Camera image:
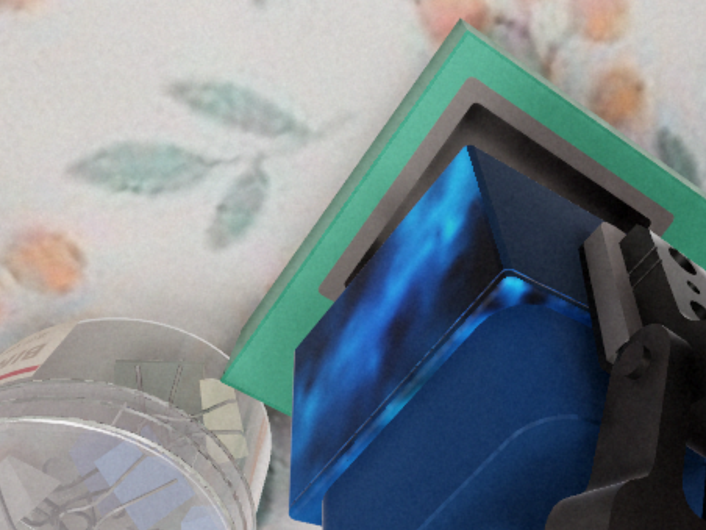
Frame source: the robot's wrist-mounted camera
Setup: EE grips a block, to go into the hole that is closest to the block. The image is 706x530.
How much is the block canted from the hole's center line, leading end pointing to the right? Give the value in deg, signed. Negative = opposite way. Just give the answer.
-1
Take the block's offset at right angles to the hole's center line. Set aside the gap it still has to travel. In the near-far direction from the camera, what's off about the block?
It's too near the camera.
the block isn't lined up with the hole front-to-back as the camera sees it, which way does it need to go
back, away from the camera
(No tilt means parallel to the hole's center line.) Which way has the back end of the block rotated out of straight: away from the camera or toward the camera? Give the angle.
Away from the camera, 17°
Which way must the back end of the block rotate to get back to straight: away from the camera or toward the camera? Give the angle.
Toward the camera, 17°
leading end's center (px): [492, 306]
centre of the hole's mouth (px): [501, 253]
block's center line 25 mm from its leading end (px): [516, 393]
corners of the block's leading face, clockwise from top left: [467, 141], [677, 262], [511, 429], [291, 353]
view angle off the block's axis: 45°
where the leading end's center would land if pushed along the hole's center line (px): [476, 232]
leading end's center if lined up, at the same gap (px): [523, 330]
